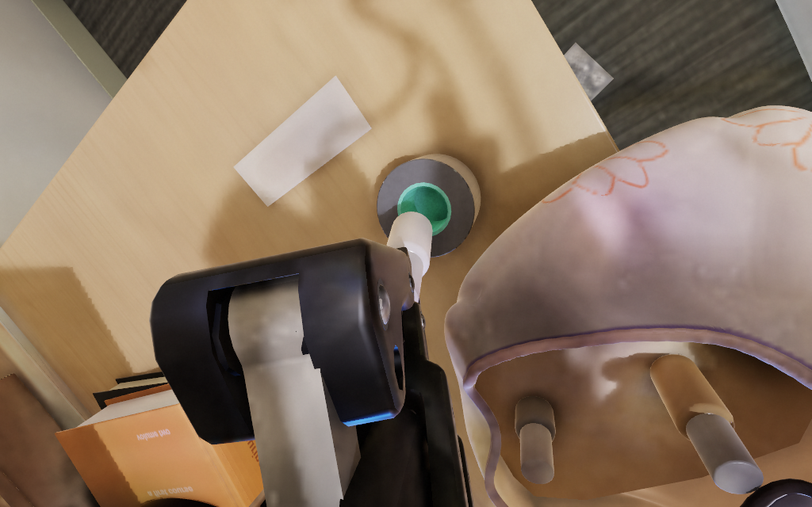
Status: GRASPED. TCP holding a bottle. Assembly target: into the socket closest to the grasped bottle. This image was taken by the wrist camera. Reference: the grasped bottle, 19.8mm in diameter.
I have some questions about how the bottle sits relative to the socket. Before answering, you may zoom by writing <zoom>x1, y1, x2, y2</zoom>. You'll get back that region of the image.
<zoom>390, 180, 500, 290</zoom>
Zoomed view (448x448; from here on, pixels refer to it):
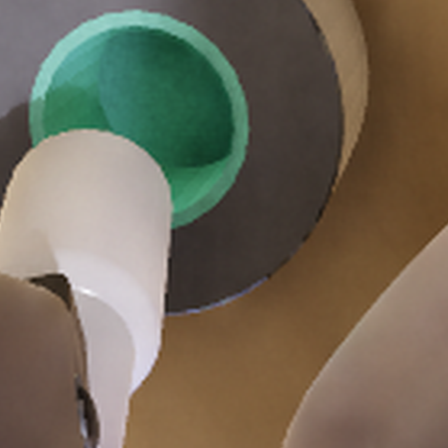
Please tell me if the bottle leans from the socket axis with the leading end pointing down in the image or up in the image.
up
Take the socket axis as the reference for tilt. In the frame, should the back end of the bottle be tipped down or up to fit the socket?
up
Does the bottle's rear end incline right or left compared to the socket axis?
right
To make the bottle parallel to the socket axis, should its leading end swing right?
yes
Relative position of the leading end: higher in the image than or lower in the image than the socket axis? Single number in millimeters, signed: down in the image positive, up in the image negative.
+5
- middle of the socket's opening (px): [136, 124]
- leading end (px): [90, 200]
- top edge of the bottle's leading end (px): [89, 124]
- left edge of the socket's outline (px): [42, 118]
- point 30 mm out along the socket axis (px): [76, 179]
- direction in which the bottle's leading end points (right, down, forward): [0.10, -0.51, 0.85]
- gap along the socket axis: 20 mm
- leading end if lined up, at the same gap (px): [98, 159]
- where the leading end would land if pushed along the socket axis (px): [129, 162]
